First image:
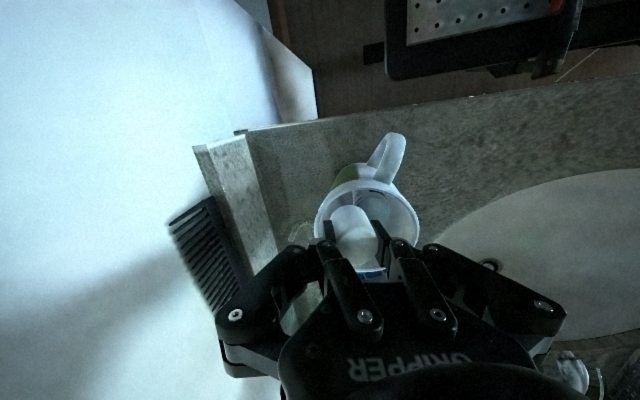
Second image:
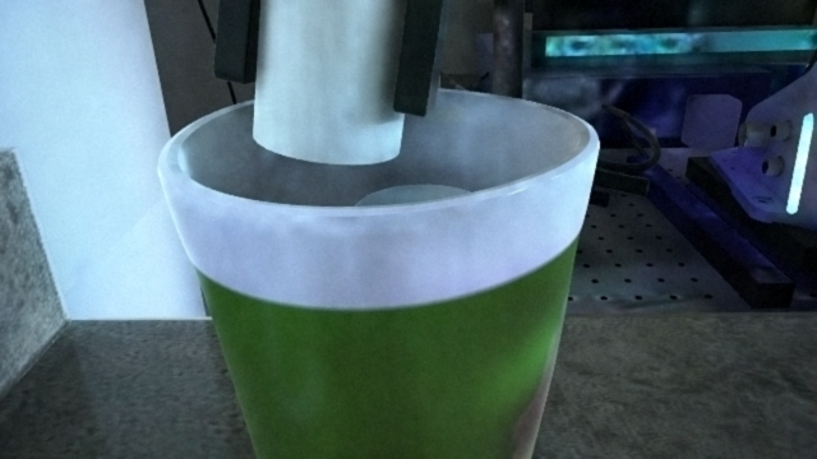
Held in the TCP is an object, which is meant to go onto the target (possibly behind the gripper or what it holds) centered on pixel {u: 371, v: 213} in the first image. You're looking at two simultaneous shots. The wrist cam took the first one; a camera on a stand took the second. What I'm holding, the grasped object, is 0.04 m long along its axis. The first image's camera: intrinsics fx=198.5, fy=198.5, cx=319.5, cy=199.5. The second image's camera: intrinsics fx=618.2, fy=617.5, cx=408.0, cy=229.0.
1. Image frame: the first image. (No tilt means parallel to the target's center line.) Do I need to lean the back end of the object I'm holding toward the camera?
No.
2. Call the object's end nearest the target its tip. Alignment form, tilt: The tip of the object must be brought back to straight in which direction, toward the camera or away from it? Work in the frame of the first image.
The tip must be brought back 2° toward the camera.
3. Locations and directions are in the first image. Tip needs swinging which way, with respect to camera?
Toward the camera.
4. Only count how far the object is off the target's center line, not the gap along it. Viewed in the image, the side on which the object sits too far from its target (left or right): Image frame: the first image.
Left
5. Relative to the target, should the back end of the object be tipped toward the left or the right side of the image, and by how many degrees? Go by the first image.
Toward the left side, 10 degrees
